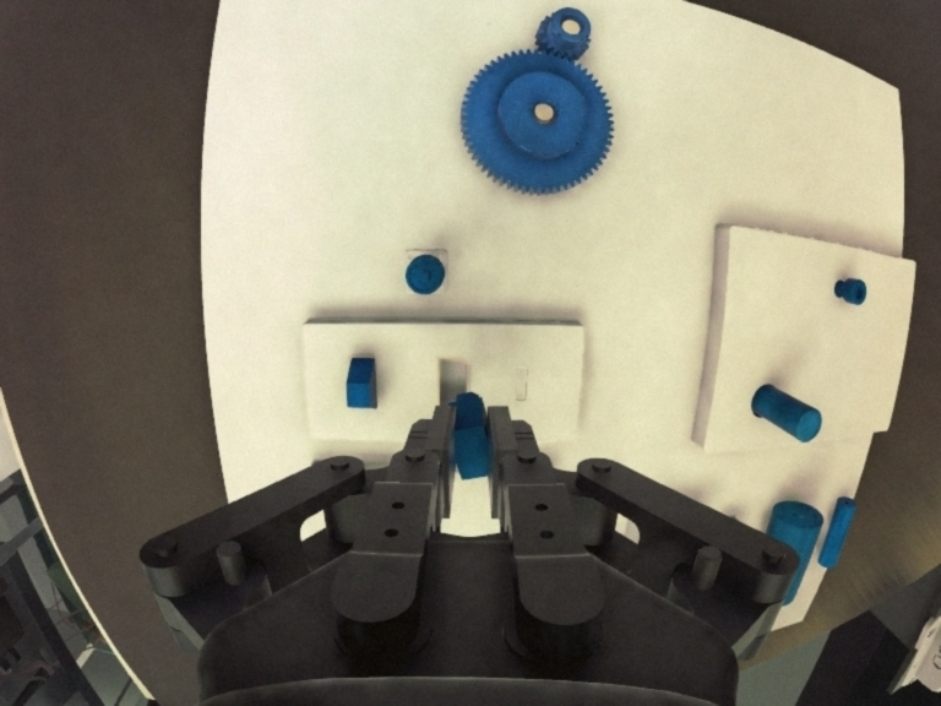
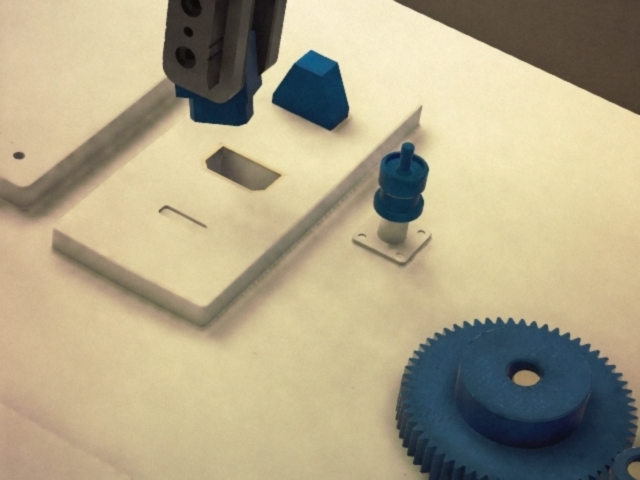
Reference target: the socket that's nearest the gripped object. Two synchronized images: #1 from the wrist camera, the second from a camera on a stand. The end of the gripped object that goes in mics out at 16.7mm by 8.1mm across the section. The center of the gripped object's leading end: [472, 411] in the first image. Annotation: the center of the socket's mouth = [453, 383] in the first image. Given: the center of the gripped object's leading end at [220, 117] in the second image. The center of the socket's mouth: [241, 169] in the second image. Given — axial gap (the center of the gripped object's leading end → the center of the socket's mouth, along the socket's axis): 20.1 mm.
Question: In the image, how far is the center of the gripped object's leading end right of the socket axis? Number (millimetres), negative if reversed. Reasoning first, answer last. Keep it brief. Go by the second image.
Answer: Leading end at [220, 117], socket at [241, 169]
Gap along the axis ≈ 20.1 mm
Pushed straight in, it lands at [214, 173]
Its miss has a component of 26.3 px left
Scale that way ≈ 3.55 px/mm
Offset = 26.3 / 3.55 = 7.4 mm
=> -7.4
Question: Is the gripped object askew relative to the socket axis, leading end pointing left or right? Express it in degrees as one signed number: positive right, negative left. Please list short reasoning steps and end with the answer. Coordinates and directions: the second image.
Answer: Leading end at [220, 117]
10 mm back along its center line: [218, 85]
If it were straight, that would be at [224, 89]
The difference has a component of 6.4 px left
At about 3.67 px/mm, that's 6.4 / 3.67 = 1.7 mm
Its rear end leans asin(1.7 / 10) = 10° that way, so its leading end points right
=> 10
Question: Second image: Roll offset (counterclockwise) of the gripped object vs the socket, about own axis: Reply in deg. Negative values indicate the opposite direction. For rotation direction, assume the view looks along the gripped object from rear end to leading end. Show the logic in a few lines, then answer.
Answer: Across its leading end, its midline runs from [192, 115] to [249, 120]
Matched to the socket, that would run from [195, 111] to [246, 124]
So it's rolled about 14° counterclockwise
=> 14
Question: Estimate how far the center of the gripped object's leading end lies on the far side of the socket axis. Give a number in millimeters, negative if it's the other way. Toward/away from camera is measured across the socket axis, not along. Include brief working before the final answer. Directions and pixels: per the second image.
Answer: The second image: leading end at [220, 117], socket at [241, 169]
The first image: leading end at [472, 411], socket at [453, 383]
Let g be the gap along the axis, d the offset away from the second image's camera, and s the offset to the right in the second image
s ≈ -7.4 mm
In the second image it looks 13.4 mm out along the axis: 0.77 g + 0.63 d = 13.4
In the first image it looks 6.0 mm across the axis (right is positive): -0.91 d - 0.41 s = 6.0
Solving: g = 20.1 mm, d = -3.3 mm
=> -3.3
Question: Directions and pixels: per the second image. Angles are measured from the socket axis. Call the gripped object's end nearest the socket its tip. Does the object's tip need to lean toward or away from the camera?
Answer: It needs to lean away from the camera.
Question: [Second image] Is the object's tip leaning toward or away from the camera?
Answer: It's leaning toward the camera.
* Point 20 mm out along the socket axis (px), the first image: [454, 398]
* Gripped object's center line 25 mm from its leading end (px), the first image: [472, 453]
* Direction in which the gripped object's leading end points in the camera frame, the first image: [0.01, -0.45, 0.89]
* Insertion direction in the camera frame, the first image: [-0.06, -0.23, 0.97]
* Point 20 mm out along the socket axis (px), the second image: [248, 114]
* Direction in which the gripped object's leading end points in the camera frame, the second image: [0.05, 0.86, 0.51]
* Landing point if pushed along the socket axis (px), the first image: [469, 394]
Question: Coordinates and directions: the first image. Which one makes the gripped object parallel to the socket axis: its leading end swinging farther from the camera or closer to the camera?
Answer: Farther
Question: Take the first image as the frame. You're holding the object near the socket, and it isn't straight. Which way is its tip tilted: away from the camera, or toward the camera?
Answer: toward
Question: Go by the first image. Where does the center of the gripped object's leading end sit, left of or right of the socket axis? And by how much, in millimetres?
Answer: Right, 5.7 mm
